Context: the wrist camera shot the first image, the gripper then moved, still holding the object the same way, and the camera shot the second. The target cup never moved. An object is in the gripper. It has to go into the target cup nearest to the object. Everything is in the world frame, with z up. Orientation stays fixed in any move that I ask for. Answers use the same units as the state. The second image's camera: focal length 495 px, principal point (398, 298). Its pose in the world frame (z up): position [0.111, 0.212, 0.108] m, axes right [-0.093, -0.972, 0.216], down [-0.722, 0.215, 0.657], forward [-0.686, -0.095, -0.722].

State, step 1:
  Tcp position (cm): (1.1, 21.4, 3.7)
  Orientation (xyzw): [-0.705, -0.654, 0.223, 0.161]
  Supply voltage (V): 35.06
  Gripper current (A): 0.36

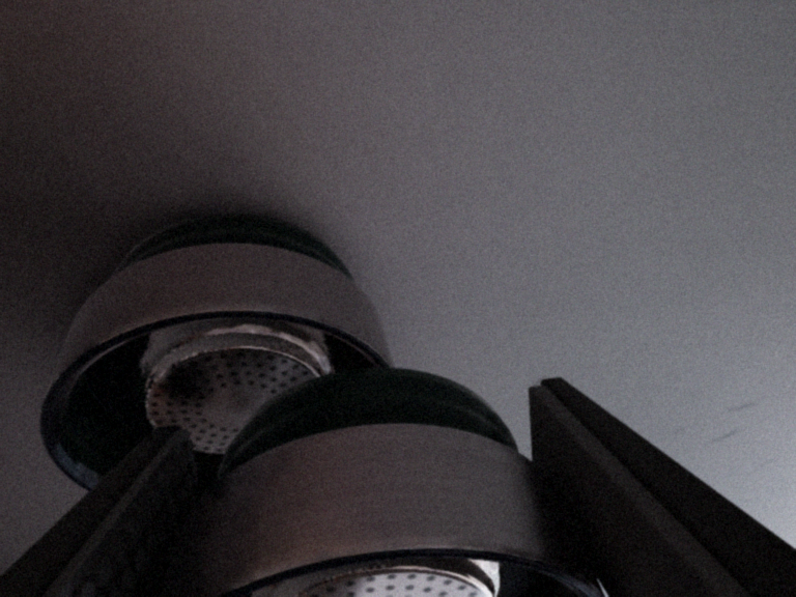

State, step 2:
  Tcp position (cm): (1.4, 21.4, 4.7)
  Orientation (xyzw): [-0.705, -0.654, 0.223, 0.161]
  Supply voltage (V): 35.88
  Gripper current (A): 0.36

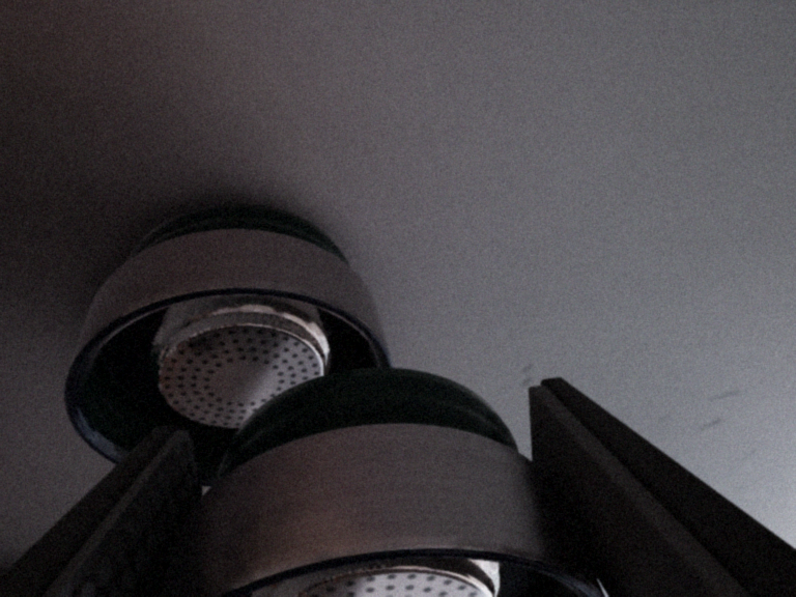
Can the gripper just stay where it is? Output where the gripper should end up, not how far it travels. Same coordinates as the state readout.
(1.4, 21.4, 4.7)
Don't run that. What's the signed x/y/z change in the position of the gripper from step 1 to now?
(0.3, 0.0, 1.0)
